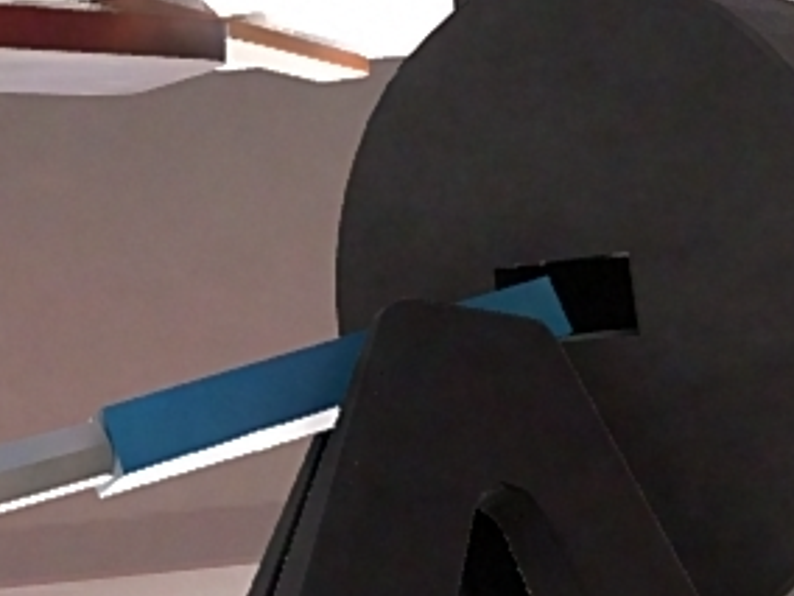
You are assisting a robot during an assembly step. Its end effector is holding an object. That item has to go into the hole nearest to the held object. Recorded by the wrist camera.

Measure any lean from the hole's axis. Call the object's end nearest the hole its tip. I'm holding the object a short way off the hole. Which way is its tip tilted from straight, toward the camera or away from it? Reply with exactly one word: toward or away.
toward

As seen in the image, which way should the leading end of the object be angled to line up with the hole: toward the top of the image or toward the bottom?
bottom

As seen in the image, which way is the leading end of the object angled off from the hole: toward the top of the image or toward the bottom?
top

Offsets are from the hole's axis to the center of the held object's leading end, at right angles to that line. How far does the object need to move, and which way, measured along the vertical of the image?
1.9 mm toward the top

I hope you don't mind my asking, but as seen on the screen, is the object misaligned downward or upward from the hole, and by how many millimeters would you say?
Downward, 1.9 mm

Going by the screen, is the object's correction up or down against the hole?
The correction is up on the screen.

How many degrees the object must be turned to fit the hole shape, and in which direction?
17° clockwise

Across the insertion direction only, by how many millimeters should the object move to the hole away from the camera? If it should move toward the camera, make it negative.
+3.5 mm

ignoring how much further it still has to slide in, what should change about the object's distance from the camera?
make it farther
